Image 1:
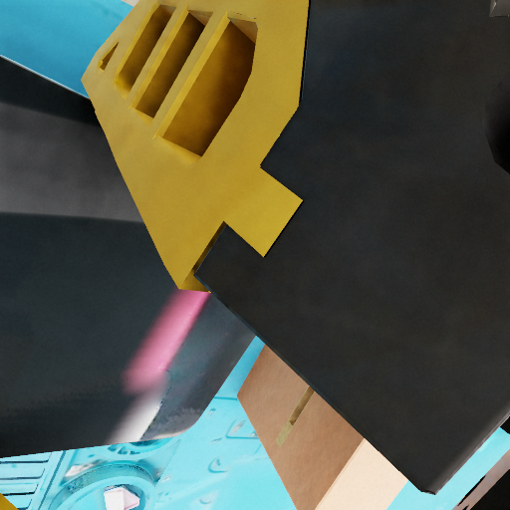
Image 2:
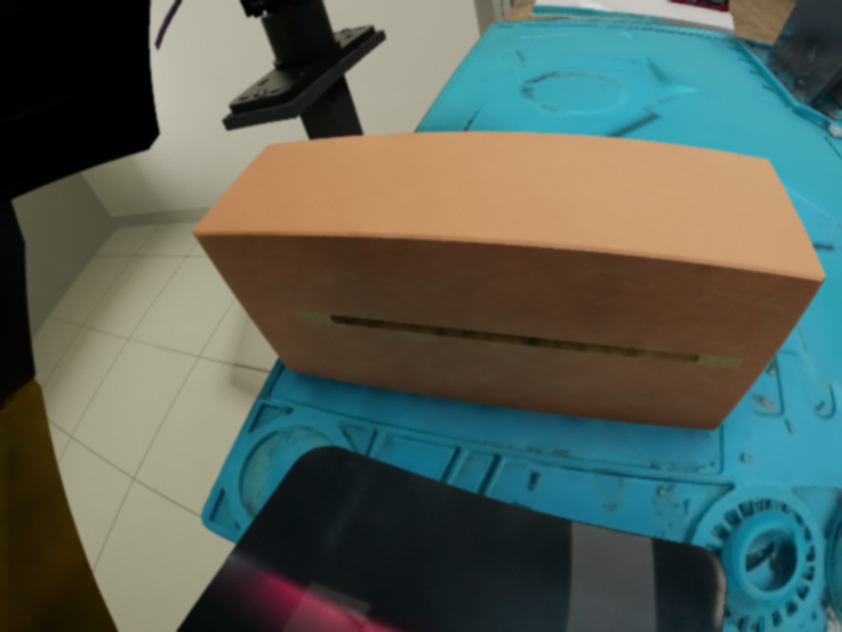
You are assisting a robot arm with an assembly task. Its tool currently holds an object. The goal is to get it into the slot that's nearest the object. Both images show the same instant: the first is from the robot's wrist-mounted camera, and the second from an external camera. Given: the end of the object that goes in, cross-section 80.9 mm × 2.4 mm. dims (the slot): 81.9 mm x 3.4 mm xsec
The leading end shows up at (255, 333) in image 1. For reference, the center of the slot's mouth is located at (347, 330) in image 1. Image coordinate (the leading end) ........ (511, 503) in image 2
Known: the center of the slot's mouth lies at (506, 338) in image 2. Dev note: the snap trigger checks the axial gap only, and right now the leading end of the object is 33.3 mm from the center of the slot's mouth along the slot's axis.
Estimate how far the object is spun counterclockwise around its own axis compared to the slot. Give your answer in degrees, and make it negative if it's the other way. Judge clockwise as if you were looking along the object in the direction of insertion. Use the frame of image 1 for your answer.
-1

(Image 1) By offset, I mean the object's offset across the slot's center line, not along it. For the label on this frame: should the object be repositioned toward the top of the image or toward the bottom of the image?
Top

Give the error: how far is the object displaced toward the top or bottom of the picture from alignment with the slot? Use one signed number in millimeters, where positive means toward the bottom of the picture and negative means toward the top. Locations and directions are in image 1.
+5 mm

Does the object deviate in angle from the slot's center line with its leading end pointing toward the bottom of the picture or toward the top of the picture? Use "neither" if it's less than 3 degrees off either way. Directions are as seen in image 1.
neither

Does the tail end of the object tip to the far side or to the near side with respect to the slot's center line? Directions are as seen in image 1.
Near side

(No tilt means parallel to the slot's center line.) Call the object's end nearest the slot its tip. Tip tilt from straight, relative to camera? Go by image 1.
14° away from the camera.

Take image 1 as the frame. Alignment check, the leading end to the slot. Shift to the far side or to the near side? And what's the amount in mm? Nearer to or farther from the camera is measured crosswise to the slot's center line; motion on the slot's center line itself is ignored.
Near side, 4 mm
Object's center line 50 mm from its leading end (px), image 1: (105, 317)
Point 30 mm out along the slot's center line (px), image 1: (276, 317)
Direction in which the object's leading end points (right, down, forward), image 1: [0.64, 0.19, 0.74]
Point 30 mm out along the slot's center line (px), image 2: (475, 477)
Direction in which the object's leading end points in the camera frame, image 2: [0.40, -0.61, 0.69]
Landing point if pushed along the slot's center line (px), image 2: (539, 345)
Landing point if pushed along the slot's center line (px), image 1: (335, 345)
